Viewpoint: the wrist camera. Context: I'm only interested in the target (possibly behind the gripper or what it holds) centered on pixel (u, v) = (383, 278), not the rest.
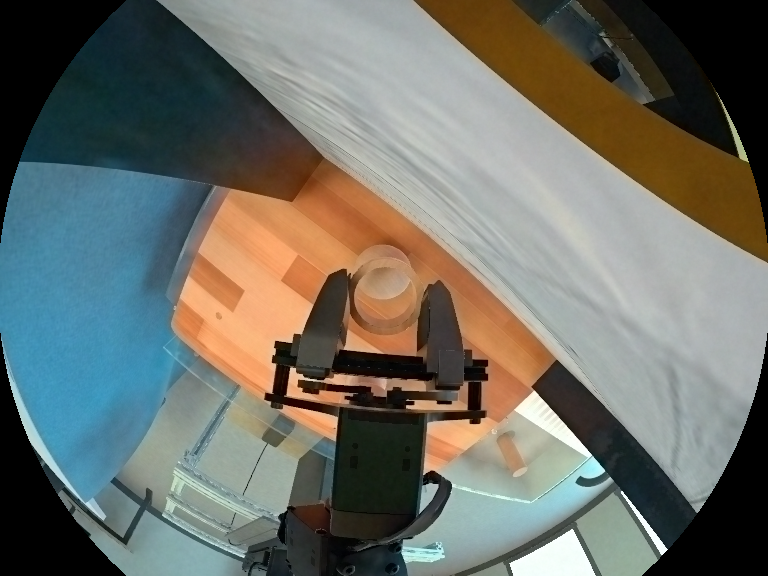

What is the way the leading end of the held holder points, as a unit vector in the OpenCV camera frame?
[-0.02, -0.18, 0.98]
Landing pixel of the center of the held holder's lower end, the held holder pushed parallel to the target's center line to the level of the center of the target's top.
[383, 280]
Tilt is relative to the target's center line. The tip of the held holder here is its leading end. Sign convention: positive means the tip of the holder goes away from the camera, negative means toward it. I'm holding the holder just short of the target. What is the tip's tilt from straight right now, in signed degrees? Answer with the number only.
7
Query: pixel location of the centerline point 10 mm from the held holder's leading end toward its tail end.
[385, 296]
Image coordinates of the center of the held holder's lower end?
[384, 292]
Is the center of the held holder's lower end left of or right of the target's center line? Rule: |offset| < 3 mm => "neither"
neither
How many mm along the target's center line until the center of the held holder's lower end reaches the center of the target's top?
Can't tell exactly from this far: about 15 to 33 mm. A closer look would settle it.
